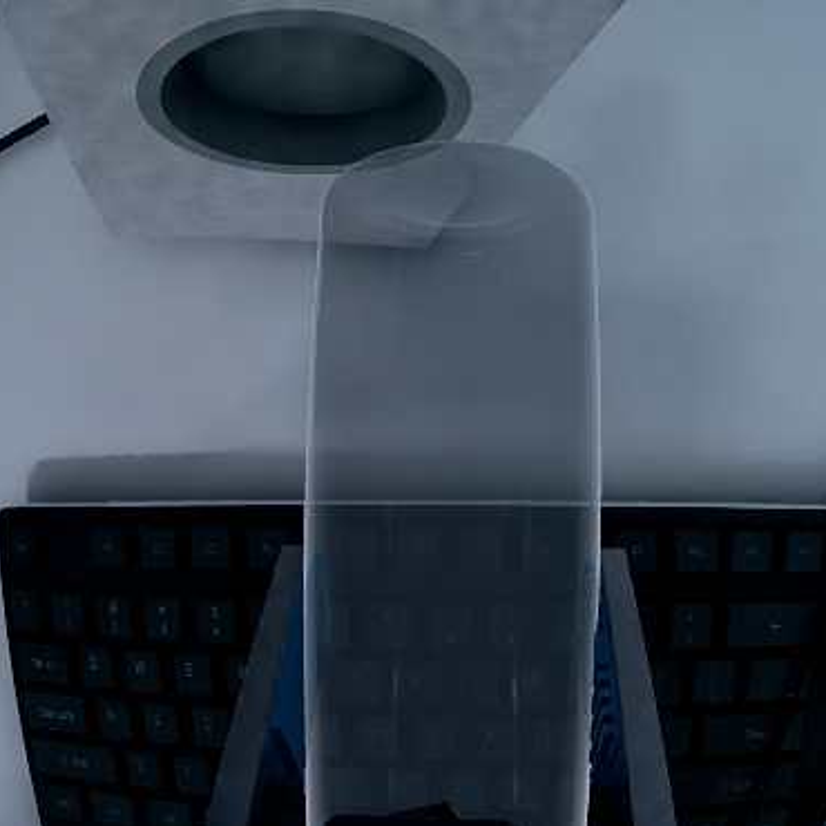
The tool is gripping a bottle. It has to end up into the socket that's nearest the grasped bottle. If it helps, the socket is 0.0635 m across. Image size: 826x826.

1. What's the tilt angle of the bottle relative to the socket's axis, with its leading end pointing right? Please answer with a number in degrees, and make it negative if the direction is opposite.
0
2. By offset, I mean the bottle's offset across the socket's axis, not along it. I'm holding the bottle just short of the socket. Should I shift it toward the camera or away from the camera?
I should shift it toward the camera.
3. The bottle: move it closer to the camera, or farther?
Closer
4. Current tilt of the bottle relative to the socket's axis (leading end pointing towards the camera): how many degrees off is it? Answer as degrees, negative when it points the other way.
-3
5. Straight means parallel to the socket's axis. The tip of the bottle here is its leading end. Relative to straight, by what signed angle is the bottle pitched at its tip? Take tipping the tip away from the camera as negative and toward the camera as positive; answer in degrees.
-3°
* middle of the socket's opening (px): [302, 107]
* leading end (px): [457, 197]
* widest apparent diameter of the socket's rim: 288 px
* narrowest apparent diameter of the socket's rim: 140 px
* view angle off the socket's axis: 60°
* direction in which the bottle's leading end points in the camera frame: [0.02, -1.00, -0.01]
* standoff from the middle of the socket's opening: 1.63 cm
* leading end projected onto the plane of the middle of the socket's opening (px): [458, 136]
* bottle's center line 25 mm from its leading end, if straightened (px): [456, 298]
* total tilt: 3°
